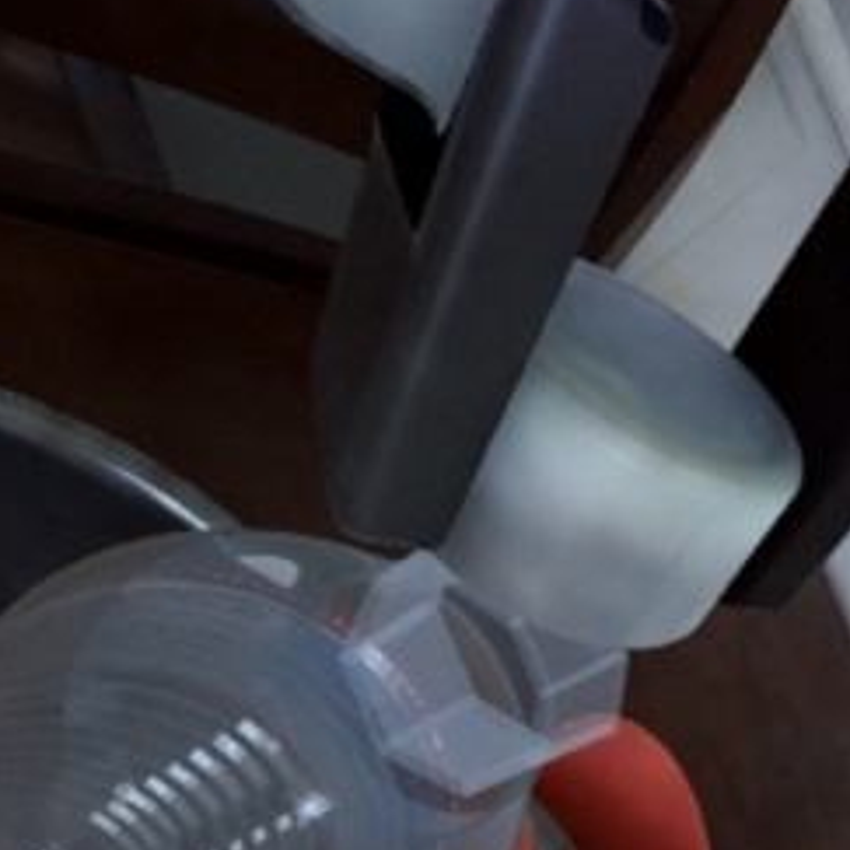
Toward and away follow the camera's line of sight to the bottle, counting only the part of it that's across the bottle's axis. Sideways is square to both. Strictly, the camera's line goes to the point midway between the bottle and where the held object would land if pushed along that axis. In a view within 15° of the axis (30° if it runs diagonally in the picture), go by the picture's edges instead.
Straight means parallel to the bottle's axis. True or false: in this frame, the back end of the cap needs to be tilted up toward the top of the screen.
False

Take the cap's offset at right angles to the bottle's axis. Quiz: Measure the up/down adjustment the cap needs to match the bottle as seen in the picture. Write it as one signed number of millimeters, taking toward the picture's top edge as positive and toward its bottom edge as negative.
-7.6 mm
